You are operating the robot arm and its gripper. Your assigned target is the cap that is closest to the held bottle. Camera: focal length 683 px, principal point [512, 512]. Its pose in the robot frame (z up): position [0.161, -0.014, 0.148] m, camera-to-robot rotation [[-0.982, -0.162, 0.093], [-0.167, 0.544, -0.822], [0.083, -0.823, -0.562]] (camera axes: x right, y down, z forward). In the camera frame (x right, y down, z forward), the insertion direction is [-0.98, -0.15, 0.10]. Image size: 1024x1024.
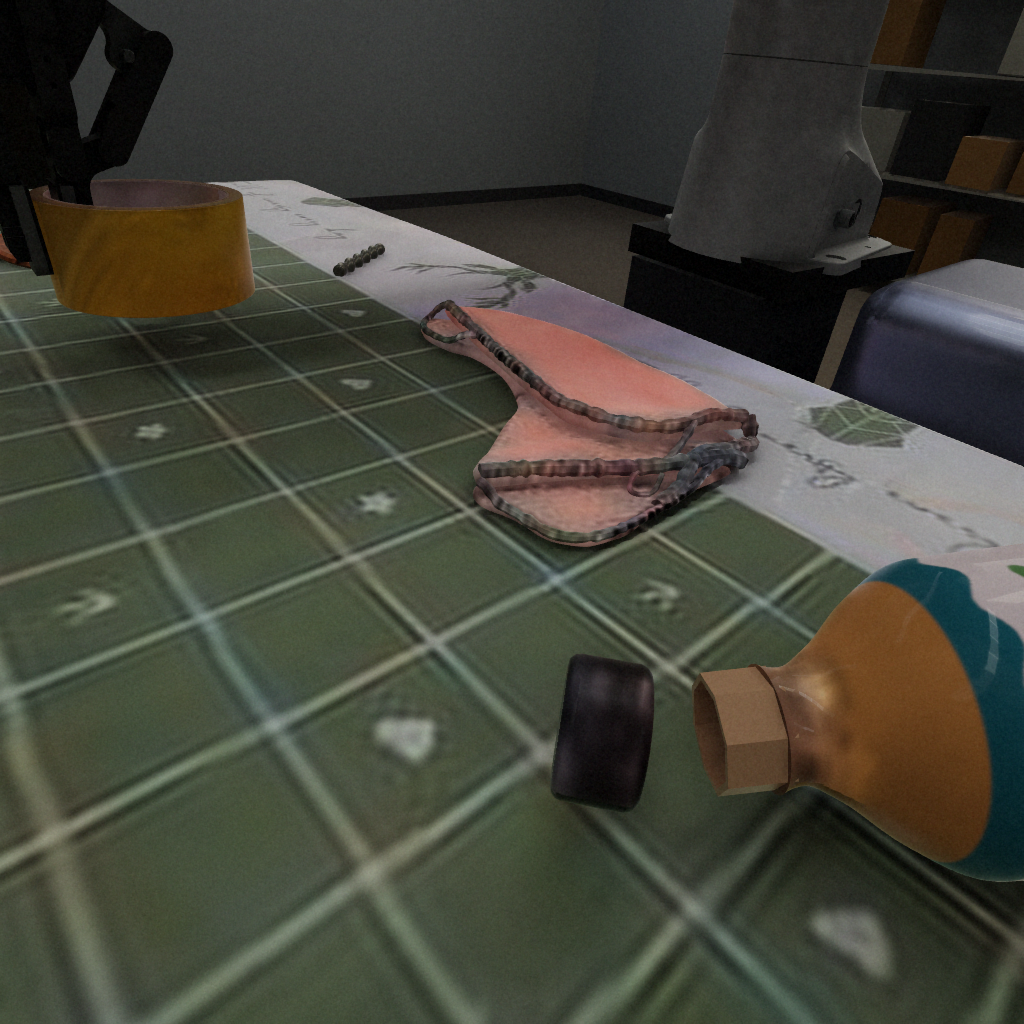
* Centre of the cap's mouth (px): [641, 737]
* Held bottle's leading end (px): [708, 733]
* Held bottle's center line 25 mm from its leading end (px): [828, 721]
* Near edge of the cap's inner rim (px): [650, 739]
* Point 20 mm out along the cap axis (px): [739, 755]
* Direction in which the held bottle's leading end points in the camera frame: [-0.99, 0.10, 0.00]
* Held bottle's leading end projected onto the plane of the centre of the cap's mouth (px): [644, 722]
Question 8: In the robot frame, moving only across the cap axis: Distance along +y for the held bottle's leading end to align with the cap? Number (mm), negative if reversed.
1.9
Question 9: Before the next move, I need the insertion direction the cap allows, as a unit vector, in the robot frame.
[1.00, 0.00, -0.01]
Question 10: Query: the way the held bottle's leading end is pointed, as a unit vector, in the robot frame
[0.96, 0.23, -0.16]
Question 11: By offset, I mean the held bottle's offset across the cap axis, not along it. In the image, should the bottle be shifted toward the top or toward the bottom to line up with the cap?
Toward the bottom
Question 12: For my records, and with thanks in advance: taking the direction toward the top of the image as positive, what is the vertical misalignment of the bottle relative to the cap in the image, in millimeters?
+3.1 mm
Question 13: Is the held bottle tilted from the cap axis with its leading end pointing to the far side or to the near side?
Near side
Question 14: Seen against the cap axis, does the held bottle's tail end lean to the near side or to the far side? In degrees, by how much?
Far side, 2°
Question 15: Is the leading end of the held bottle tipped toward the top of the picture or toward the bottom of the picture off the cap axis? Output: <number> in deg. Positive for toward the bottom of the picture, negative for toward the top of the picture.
16
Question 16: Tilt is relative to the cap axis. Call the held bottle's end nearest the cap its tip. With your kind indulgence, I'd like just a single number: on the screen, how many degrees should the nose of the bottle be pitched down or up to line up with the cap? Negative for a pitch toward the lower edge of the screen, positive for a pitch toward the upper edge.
+16°
